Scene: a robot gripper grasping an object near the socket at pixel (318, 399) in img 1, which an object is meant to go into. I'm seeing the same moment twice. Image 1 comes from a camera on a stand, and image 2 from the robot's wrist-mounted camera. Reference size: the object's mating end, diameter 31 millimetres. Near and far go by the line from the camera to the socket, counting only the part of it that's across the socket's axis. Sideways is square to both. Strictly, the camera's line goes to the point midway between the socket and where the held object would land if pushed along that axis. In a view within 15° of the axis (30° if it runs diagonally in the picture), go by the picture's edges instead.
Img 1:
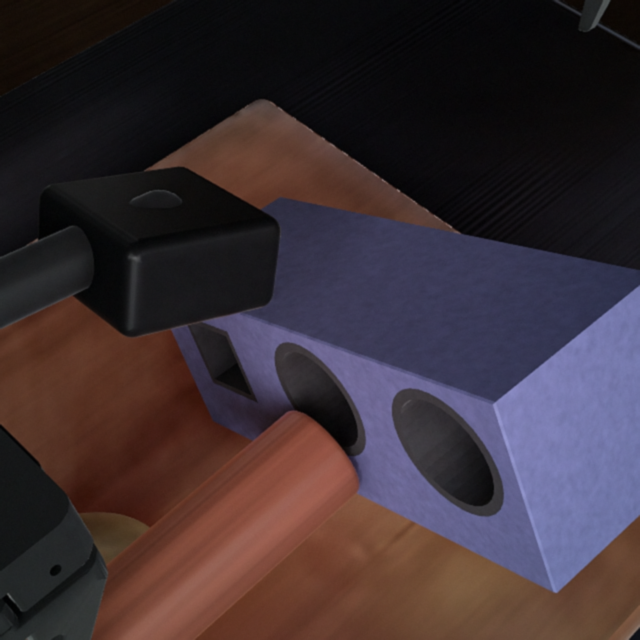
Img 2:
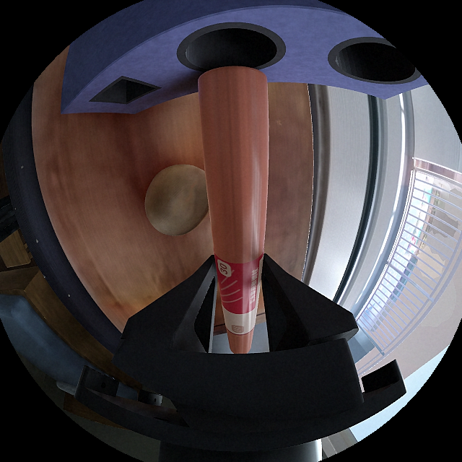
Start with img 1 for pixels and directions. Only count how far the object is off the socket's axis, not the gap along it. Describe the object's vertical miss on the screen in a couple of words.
Too far down
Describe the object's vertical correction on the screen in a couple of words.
Move it up
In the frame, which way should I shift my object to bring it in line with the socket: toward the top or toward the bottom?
top
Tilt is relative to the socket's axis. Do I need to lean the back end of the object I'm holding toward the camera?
Yes.
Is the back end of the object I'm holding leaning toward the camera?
No.
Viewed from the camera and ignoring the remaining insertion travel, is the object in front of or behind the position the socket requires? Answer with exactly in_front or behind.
behind
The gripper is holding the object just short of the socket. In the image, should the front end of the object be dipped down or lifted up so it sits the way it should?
down
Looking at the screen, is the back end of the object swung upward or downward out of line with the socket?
downward
